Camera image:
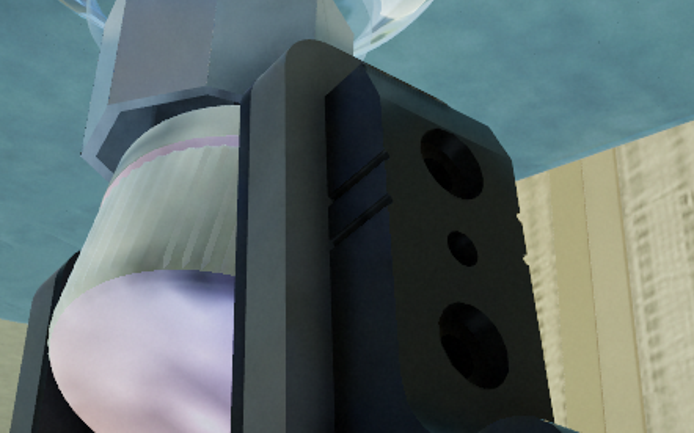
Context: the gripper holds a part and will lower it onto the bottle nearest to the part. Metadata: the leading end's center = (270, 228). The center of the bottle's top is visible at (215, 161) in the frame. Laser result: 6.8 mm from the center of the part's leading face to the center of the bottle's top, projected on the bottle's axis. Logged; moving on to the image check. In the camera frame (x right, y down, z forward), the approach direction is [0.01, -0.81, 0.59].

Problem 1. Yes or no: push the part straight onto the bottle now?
No. Tilt the part's rear end 10° right and 15° away from the camera, pivoting on its leading end. Shift the part 6.1 mm left. Then push it straight on.

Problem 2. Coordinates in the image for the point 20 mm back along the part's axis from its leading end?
(219, 394)

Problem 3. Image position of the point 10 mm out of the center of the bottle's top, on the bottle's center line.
(205, 250)

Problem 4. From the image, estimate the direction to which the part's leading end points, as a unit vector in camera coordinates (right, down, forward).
[0.14, -0.61, 0.78]

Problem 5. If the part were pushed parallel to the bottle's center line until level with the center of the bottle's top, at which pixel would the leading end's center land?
(275, 169)

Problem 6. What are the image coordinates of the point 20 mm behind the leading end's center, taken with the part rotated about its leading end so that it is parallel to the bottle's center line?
(255, 427)

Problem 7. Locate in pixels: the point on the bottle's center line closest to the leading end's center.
(208, 220)
